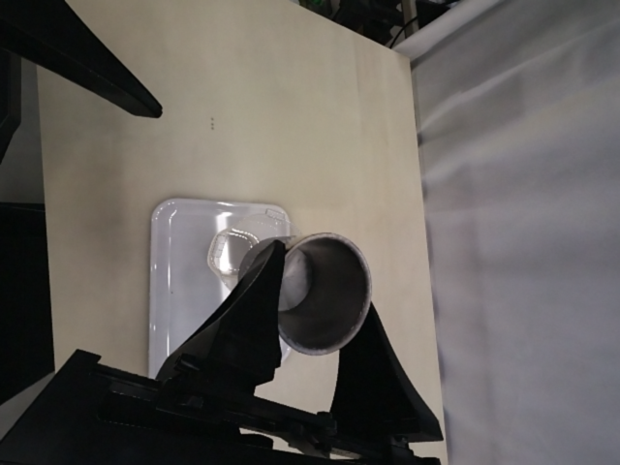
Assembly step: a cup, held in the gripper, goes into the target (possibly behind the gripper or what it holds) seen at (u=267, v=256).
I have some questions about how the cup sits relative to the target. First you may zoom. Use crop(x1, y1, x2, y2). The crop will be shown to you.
crop(160, 180, 380, 400)
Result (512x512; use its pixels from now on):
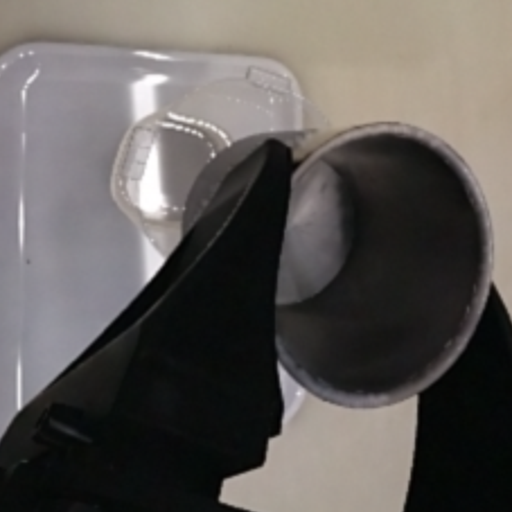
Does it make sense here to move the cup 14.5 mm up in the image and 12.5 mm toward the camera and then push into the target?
Yes. It's already straight, so go ahead.
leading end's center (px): [274, 222]
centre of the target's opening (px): [250, 178]
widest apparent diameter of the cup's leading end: 187 px
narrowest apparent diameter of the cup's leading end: 169 px
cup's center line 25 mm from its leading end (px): [301, 231]
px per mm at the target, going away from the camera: 2.5
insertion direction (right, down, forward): [-0.49, 0.06, 0.87]
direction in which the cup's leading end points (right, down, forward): [-0.49, 0.05, 0.87]
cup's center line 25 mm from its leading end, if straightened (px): [301, 230]
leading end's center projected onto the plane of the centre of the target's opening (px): [271, 221]
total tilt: 1 degree
